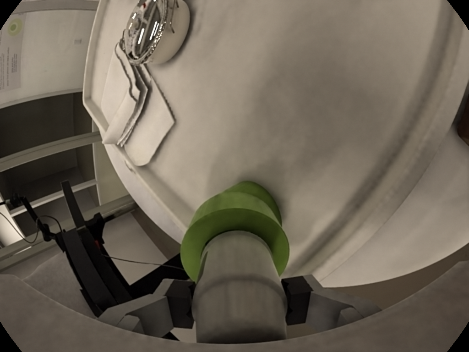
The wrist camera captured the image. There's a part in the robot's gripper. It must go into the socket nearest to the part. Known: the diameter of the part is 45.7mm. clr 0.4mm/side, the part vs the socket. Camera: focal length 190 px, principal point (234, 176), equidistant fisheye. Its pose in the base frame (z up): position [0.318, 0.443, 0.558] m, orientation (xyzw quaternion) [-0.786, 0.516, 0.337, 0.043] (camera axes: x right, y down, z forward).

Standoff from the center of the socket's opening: 7 mm
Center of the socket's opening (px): (235, 259)

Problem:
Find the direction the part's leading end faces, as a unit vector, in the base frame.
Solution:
[-0.51, 0.41, -0.75]

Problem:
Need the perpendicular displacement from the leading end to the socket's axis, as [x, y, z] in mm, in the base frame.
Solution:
[-1.4, 0.1, 0.7]
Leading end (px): (236, 264)
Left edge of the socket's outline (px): (200, 260)

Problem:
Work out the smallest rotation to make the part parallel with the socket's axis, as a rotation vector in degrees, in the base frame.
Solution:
[3, -9, -7]
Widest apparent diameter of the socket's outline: 69 px
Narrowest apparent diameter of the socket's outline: 55 px

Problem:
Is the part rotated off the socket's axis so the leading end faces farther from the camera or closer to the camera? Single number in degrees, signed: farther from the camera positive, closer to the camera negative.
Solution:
12

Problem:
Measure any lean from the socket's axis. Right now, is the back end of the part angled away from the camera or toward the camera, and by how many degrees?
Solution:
Toward the camera, 12 degrees

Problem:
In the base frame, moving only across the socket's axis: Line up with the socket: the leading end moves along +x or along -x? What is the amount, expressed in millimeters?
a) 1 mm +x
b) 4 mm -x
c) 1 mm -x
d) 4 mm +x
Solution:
c
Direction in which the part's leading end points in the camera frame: [-0.01, 0.03, 1.00]
